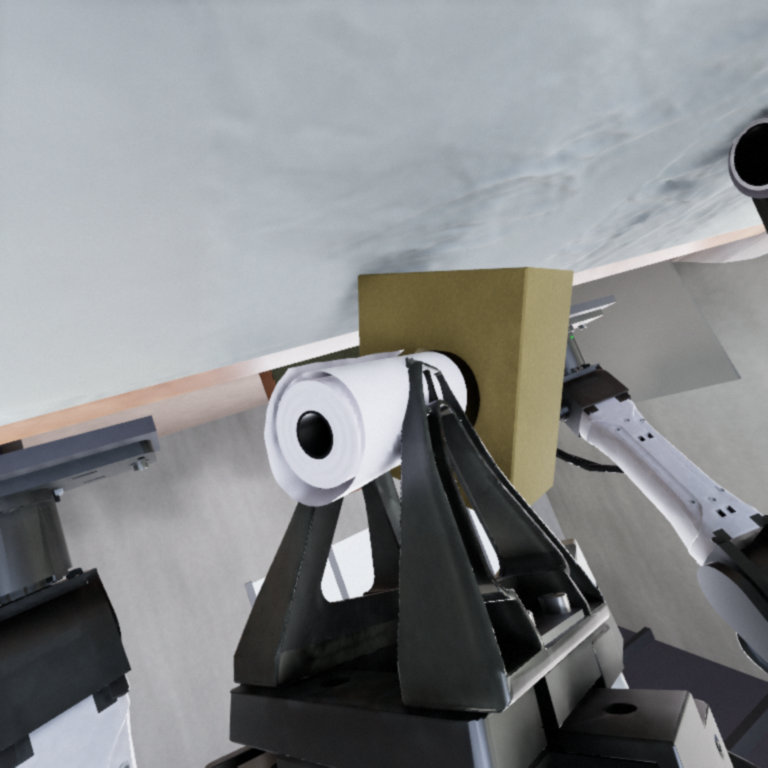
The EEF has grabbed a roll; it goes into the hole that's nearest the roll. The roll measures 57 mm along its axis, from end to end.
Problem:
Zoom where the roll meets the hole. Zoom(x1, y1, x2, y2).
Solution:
zoom(140, 290, 500, 650)
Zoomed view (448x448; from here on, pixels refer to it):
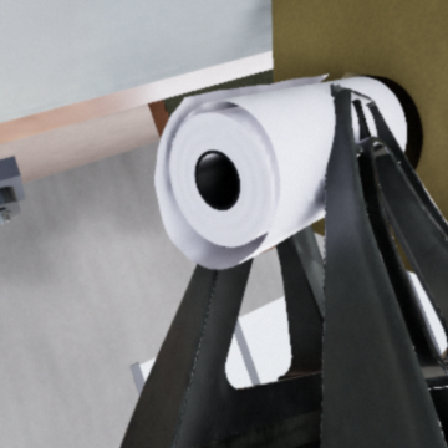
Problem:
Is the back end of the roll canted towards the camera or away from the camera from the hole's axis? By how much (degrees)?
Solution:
towards, 10 deg
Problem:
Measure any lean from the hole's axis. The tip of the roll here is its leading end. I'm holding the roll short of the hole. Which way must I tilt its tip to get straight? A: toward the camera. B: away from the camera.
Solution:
A
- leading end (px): (348, 136)
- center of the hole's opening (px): (366, 138)
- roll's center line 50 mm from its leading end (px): (233, 177)
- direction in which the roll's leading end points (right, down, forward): [0.55, -0.14, 0.82]
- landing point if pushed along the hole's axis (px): (363, 131)
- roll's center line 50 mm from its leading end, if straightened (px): (207, 182)
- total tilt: 10 deg
